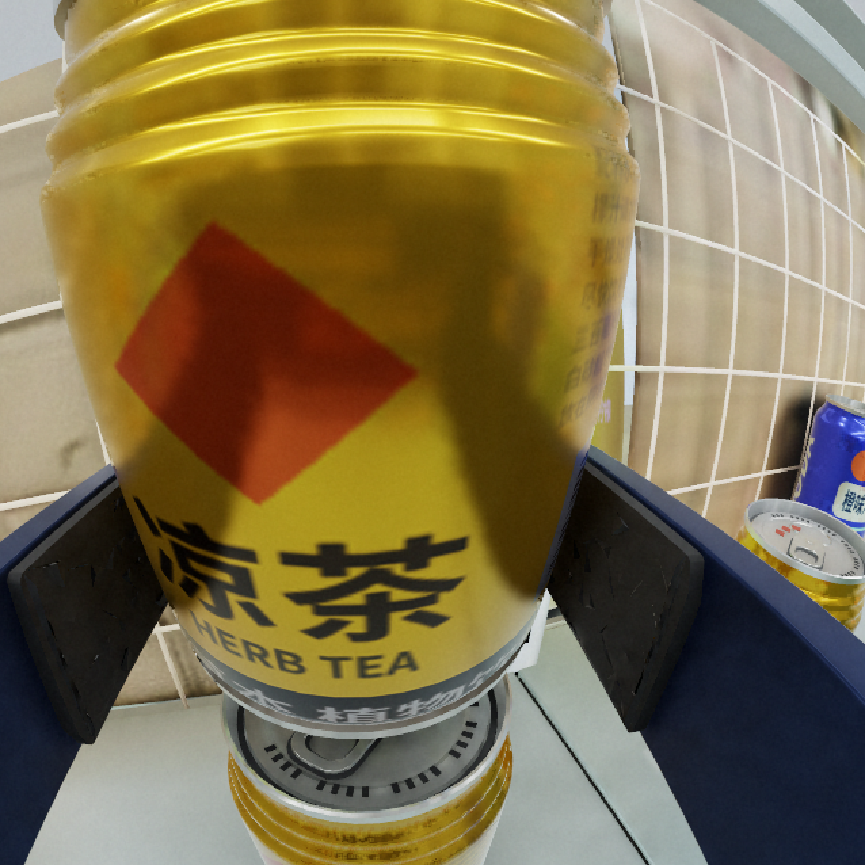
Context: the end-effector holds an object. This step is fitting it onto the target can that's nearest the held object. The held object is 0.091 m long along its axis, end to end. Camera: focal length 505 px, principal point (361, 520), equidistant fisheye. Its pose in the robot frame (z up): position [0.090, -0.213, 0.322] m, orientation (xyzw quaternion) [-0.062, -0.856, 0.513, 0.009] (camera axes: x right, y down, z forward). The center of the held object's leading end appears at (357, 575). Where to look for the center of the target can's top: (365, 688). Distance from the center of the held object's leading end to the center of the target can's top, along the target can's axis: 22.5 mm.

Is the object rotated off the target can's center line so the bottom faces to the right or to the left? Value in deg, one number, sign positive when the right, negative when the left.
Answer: -0.6
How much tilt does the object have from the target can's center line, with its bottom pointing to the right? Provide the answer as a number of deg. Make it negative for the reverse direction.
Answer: -0.6
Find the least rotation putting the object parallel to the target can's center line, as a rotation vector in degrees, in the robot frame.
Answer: [13, 0, 0]
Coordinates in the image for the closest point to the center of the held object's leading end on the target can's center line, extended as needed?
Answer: (359, 599)
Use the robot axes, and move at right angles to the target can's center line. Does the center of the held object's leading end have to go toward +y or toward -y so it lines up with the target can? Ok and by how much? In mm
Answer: +y, 7.2 mm
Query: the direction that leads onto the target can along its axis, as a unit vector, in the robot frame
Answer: [0.00, 0.00, -1.00]
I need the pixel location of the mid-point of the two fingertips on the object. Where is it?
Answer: (355, 498)
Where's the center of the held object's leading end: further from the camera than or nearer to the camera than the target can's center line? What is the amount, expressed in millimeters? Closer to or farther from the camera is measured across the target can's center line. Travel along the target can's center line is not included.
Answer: further, 7.2 mm
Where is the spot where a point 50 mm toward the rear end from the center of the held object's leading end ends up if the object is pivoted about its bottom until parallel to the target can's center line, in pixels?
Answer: (339, 290)
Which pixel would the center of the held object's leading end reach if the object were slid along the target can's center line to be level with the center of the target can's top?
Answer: (363, 663)
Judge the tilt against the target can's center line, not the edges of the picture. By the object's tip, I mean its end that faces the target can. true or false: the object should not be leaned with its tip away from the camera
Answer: true
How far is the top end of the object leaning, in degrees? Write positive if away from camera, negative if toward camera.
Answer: -13.0°
